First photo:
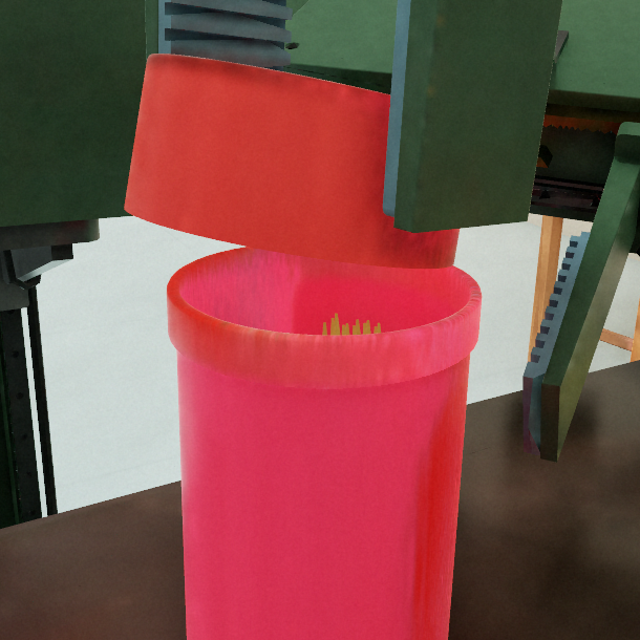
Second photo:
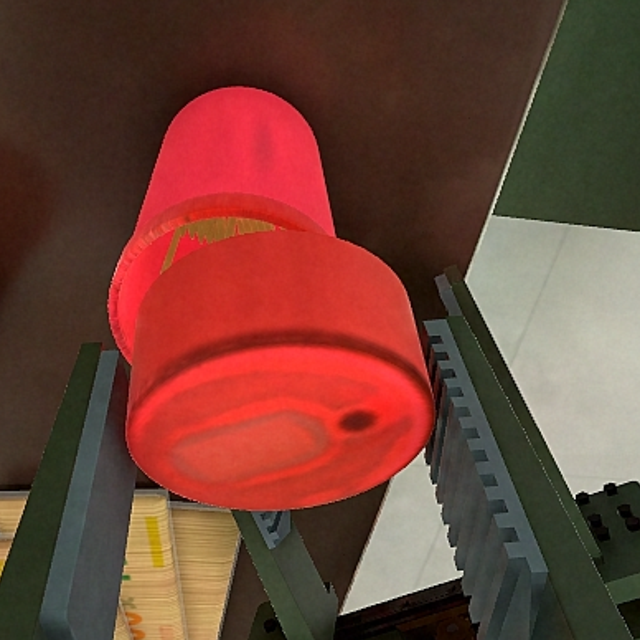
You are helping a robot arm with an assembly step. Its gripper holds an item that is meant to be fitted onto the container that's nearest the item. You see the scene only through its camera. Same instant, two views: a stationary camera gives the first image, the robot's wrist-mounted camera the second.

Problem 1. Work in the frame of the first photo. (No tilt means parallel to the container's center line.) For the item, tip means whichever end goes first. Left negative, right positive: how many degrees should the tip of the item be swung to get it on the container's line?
8°
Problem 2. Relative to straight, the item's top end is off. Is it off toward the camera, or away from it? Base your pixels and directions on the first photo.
away
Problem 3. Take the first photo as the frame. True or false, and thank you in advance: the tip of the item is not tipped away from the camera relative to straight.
True
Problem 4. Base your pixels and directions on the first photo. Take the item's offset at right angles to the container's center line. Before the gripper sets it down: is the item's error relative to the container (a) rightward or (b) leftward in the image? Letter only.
b
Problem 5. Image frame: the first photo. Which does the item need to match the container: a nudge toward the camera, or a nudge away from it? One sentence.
It needs a nudge toward the camera.
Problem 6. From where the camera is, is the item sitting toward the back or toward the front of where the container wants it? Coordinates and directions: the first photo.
back
